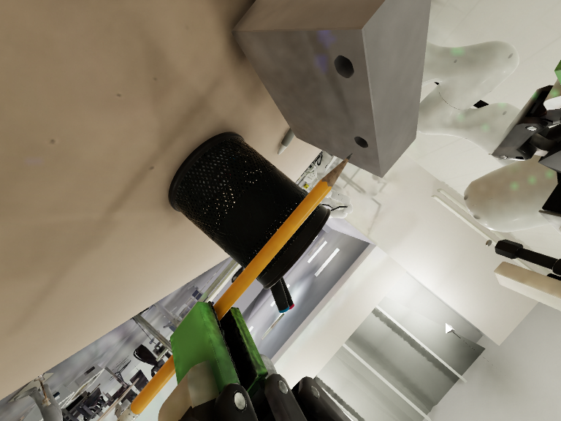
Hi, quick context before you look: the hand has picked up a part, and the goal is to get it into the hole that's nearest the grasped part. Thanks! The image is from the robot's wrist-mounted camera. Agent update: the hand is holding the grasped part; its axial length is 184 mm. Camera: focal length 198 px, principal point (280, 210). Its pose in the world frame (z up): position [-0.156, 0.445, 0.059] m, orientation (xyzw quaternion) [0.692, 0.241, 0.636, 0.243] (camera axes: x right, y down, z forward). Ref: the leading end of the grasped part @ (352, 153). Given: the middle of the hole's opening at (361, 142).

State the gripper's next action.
Move the part 2.7 mm toward the viewer. Then slide it straight in.
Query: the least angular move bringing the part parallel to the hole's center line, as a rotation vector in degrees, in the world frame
[0, 0, 0]
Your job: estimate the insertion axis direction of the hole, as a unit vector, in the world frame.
[0.00, 1.00, 0.00]
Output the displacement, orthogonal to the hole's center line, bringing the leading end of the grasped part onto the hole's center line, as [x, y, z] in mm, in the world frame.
[-2.7, 0.0, -0.2]
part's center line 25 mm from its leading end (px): (319, 192)
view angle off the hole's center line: 64 degrees
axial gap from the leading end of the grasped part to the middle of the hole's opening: 5.7 mm
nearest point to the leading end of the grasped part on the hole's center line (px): (353, 151)
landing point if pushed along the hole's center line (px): (359, 144)
